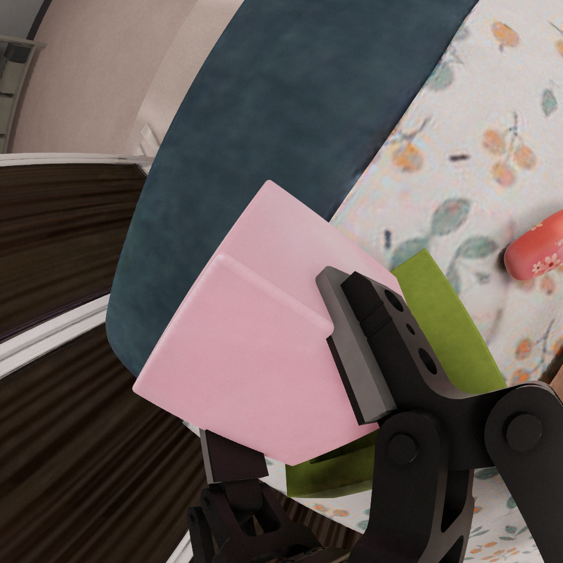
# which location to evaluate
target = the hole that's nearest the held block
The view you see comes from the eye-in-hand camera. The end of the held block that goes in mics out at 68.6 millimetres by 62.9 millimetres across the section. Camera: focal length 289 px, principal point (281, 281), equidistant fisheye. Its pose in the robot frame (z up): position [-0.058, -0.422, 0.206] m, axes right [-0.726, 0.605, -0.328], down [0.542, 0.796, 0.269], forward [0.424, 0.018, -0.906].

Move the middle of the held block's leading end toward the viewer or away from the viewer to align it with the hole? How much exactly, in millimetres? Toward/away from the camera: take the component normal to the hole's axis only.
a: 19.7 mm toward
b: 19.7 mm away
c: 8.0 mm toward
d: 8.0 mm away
d

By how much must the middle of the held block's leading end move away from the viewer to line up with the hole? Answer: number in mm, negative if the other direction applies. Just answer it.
8.0

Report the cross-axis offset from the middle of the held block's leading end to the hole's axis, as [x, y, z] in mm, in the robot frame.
[6.0, -3.0, -4.6]

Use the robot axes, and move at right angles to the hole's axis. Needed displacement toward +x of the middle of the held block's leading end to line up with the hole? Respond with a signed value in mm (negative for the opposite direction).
6.0

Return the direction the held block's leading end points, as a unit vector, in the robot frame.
[-0.20, 0.92, -0.34]

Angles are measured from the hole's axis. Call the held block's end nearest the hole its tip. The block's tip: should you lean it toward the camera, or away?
away

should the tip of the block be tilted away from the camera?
yes
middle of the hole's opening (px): (360, 381)
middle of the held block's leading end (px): (350, 373)
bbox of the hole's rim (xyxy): [298, 296, 450, 464]
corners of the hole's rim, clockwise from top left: (298, 358), (402, 296), (450, 412), (309, 464)
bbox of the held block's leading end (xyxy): [292, 277, 439, 467]
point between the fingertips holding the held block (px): (270, 353)
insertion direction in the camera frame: [0.69, 0.53, 0.50]
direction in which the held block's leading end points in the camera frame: [0.81, 0.54, 0.24]
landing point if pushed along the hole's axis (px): (373, 386)
